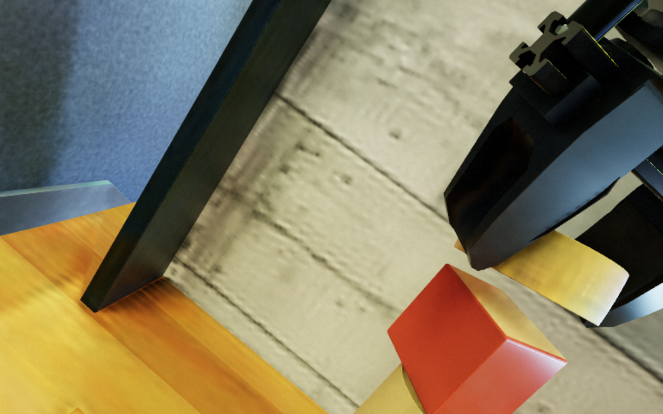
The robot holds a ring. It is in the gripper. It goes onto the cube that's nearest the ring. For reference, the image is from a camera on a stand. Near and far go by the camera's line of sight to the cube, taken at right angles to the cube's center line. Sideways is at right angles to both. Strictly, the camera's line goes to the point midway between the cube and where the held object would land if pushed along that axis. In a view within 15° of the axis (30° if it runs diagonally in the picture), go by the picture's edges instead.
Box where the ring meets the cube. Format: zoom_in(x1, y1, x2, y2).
zoom_in(383, 134, 663, 414)
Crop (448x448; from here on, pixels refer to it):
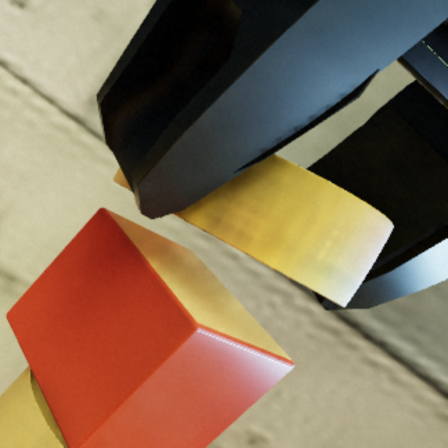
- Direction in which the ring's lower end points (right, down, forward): [-0.48, 0.88, 0.06]
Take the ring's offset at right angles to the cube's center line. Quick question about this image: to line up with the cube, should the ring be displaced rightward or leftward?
It should be displaced rightward.
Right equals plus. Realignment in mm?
2 mm
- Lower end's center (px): (218,238)
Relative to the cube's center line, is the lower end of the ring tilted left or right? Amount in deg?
Right, 13 degrees
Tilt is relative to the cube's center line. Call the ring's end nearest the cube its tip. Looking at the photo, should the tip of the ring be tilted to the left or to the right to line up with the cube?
To the left.
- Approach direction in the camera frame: [-0.56, 0.77, 0.30]
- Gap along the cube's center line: 8 mm
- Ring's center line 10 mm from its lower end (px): (247,189)
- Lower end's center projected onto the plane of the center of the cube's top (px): (185,271)
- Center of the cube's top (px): (194,280)
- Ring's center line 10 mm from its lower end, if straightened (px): (259,197)
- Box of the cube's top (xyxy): [100, 203, 299, 366]
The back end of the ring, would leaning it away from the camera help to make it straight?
No
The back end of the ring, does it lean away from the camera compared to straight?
Yes
